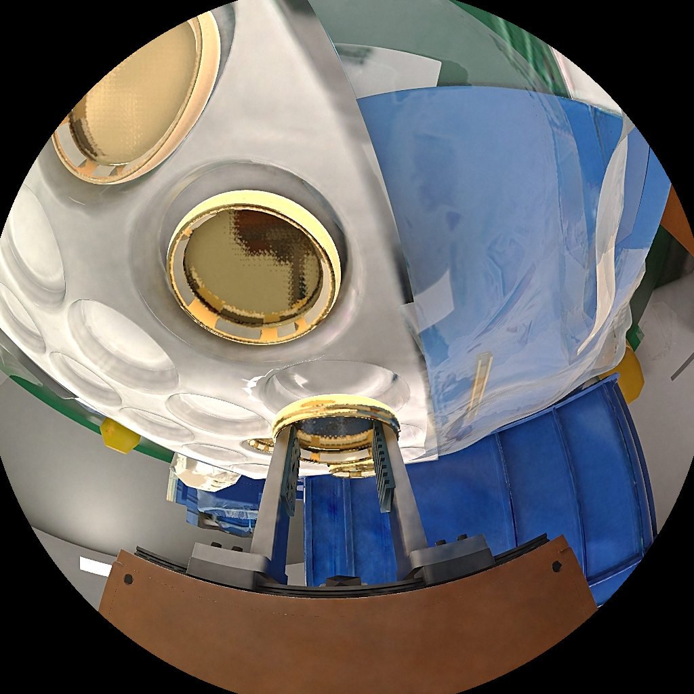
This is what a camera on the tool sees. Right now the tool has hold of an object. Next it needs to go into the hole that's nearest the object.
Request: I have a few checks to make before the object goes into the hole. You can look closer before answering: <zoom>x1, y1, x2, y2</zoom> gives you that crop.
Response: <zoom>200, 300, 500, 600</zoom>
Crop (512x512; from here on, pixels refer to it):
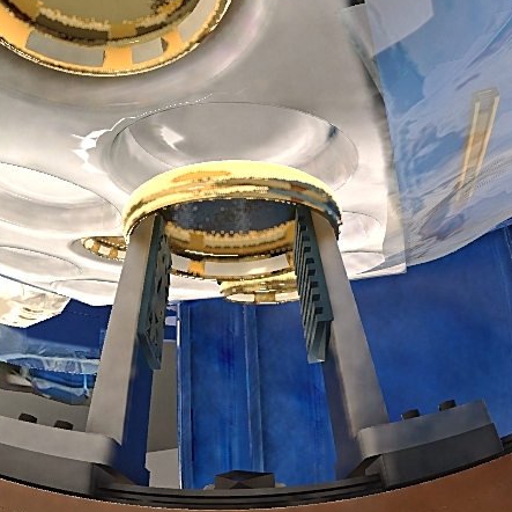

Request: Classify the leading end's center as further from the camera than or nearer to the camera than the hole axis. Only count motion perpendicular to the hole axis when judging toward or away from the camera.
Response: Nearer

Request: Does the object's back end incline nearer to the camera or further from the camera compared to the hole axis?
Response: Nearer

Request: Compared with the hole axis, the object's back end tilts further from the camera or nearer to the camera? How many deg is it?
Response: 8 degrees nearer
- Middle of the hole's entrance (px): [232, 175]
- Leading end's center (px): [232, 216]
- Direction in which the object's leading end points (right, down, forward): [-0.05, -0.70, 0.71]
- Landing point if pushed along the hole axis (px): [230, 170]
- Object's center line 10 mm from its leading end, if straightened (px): [233, 247]
